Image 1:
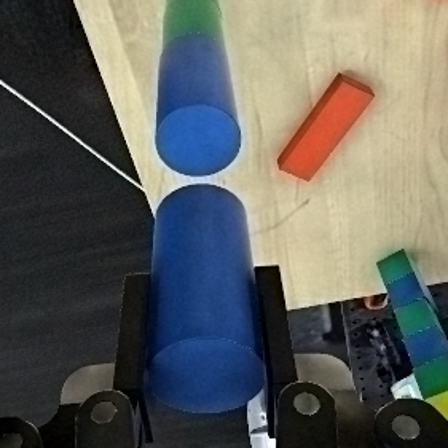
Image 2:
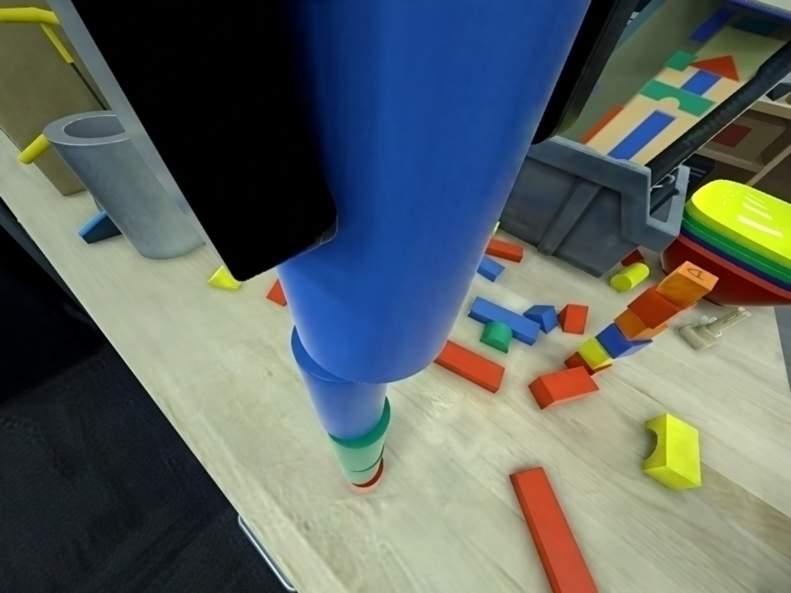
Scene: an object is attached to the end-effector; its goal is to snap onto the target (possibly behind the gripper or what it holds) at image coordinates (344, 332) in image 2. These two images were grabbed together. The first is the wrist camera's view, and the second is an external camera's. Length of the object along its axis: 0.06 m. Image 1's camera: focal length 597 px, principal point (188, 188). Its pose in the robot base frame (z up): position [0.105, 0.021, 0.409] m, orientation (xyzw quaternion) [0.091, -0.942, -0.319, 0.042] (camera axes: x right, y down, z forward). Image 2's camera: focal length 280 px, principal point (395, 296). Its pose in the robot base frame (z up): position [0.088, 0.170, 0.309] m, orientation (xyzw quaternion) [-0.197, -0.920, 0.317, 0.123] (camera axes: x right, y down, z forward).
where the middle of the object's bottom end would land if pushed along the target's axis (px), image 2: (371, 367)
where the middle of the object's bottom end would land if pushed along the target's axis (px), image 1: (198, 174)
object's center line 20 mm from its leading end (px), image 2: (378, 228)
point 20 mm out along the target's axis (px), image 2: (341, 285)
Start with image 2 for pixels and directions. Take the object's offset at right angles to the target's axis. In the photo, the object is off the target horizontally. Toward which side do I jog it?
The left side
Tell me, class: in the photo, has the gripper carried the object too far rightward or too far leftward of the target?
It has carried it too far rightward.
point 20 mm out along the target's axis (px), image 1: (200, 177)
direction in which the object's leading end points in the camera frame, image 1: [-0.01, -0.59, 0.80]
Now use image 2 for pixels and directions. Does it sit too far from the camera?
No.
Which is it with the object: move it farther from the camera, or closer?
Move it farther from the camera, 11.1 mm.
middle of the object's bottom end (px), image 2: (375, 312)
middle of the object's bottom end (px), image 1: (200, 219)
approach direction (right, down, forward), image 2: [-0.10, 0.63, 0.77]
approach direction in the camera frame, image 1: [-0.02, -0.61, 0.79]
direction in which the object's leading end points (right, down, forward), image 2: [-0.08, 0.64, 0.77]
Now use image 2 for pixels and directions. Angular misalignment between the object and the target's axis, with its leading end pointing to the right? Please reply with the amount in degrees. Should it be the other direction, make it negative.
+1
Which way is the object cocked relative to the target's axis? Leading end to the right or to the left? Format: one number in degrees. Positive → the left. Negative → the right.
-1
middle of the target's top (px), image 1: (198, 142)
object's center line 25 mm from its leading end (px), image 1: (202, 275)
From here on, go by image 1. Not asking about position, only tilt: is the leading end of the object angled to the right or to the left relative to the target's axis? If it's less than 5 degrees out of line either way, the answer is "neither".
neither
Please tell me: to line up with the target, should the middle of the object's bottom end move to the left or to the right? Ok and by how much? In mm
0.7 mm right
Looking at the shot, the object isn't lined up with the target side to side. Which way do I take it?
Right
